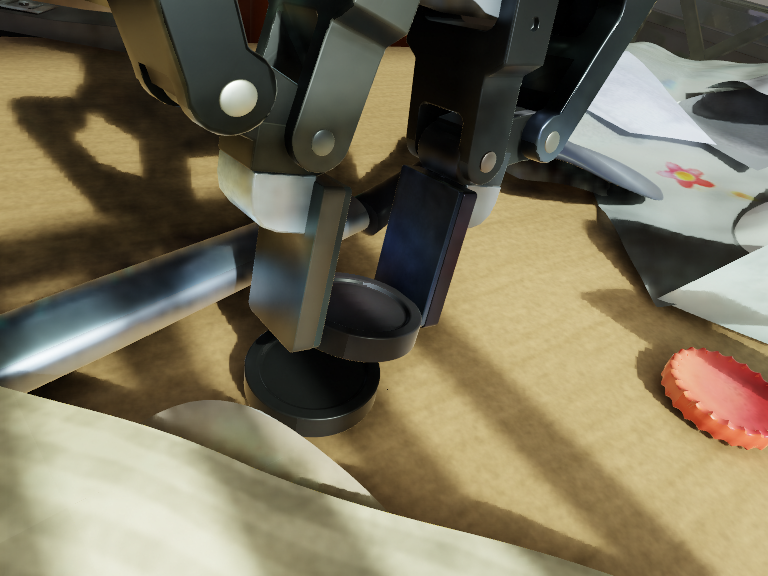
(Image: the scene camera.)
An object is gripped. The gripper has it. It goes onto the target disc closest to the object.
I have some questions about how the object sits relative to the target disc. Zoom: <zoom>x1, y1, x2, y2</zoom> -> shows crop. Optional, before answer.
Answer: <zoom>120, 186, 510, 576</zoom>
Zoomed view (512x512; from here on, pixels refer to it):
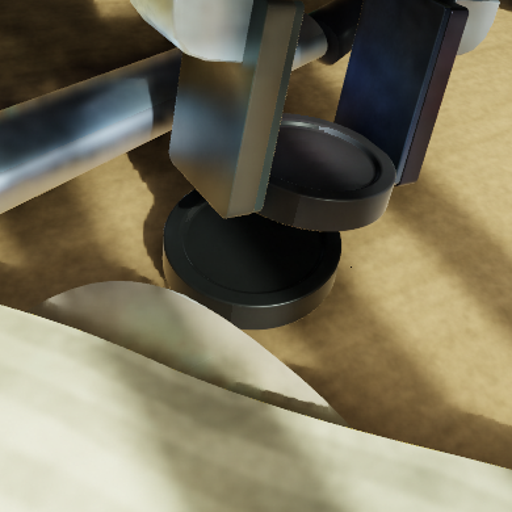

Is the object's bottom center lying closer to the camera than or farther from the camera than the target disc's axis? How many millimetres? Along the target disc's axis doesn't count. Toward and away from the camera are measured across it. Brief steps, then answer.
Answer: Bottom at (304, 182), target disc at (254, 234)
Gap along the axis ≈ 5.8 mm
Pushed straight on, it lands at (300, 204)
Its miss has a component of 36.0 px farther from the camera
Scale that way ≈ 3.85 px/mm
Offset = 36.0 / 3.85 = 9.4 mm
Final answer: 9.4 mm farther

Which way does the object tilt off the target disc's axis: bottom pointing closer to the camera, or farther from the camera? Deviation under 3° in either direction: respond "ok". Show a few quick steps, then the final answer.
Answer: Bottom at (304, 182)
10 mm back along its center line: (316, 135)
If it were straight, that would be at (312, 141)
The difference has a component of 7.6 px farther from the camera
At about 3.45 px/mm, that's 7.6 / 3.45 = 2.2 mm
Its top leans asin(2.2 / 10) = 13° that way, so its bottom points closer to the camera
Final answer: Closer

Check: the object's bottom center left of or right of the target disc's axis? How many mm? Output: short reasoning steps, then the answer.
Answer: Bottom at (304, 182), target disc at (254, 234)
Gap along the axis ≈ 5.8 mm
Pushed straight on, it lands at (300, 204)
Its miss has a component of 40.4 px right
Scale that way ≈ 5.39 px/mm
Offset = 40.4 / 5.39 = 7.5 mm
Final answer: 7.5 mm right

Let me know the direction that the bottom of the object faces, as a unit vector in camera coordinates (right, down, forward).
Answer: [-0.24, 0.88, 0.41]
